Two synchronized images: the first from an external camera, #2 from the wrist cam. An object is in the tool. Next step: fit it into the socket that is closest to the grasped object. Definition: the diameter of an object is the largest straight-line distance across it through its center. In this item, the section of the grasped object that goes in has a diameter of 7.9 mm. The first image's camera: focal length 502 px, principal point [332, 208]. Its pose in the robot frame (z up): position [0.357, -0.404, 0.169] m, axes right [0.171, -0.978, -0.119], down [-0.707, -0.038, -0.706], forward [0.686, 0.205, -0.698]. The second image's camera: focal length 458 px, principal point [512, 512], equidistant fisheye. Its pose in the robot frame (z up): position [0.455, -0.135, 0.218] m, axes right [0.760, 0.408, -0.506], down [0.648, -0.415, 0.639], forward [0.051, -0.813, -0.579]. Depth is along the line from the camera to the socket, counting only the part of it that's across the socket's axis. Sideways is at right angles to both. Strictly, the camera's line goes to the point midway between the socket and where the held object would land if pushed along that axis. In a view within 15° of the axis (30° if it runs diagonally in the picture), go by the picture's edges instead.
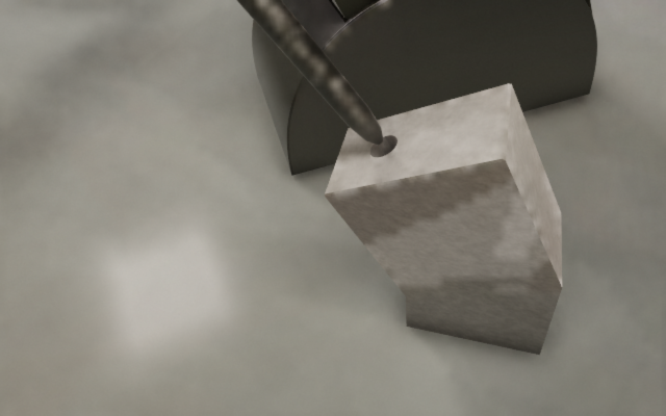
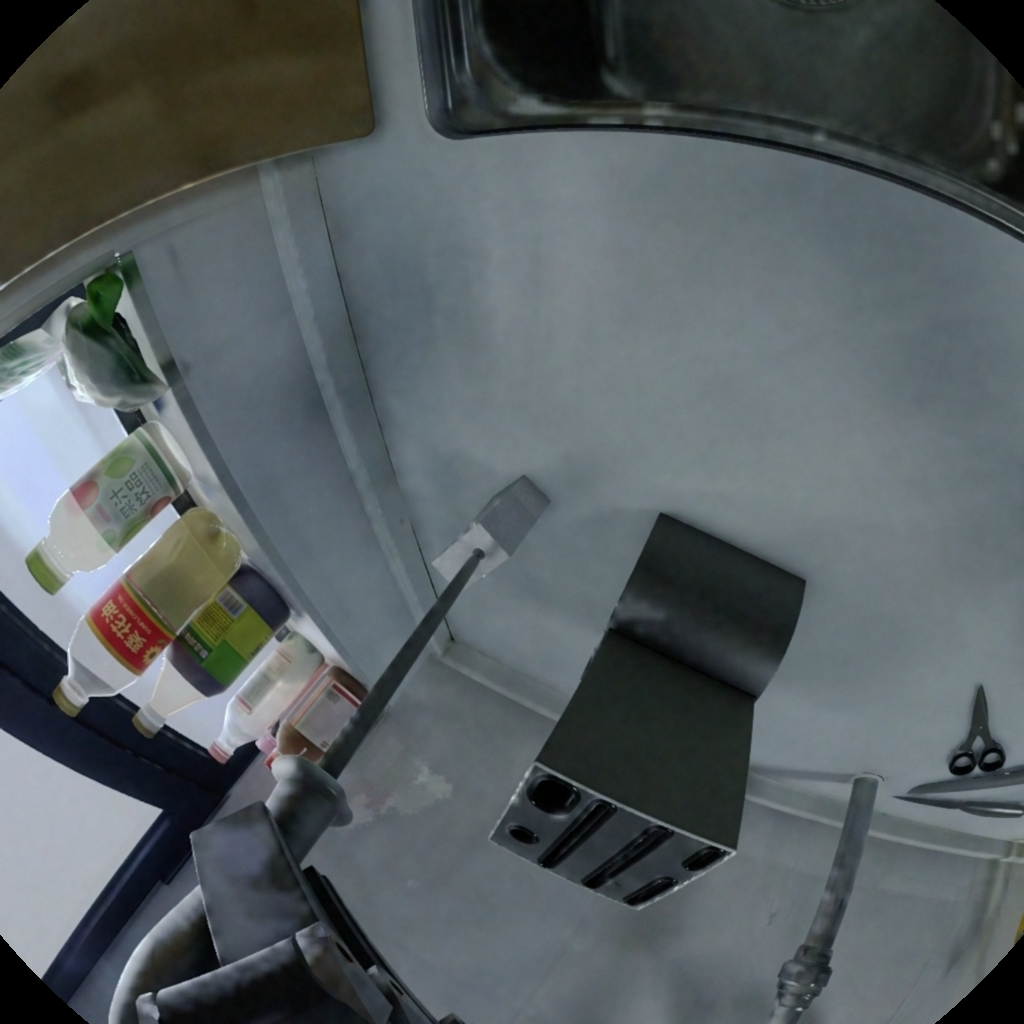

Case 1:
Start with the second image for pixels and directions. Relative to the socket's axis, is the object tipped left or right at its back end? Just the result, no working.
right

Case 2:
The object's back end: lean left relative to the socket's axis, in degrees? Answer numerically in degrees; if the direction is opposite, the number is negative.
-3

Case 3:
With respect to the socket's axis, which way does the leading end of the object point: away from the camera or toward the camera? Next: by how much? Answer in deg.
9 degrees away

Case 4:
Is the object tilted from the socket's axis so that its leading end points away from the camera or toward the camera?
away
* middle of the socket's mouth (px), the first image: [383, 146]
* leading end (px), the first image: [380, 143]
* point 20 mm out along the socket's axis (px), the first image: [349, 93]
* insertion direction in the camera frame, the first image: [0.51, 0.63, 0.59]
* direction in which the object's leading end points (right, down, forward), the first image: [0.62, 0.61, 0.48]
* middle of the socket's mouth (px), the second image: [478, 554]
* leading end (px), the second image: [478, 555]
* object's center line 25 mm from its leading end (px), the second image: [465, 572]
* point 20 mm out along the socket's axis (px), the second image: [465, 569]
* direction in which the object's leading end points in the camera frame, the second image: [0.21, -0.32, 0.92]
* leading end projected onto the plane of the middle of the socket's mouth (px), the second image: [478, 554]
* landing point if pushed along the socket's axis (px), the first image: [383, 146]
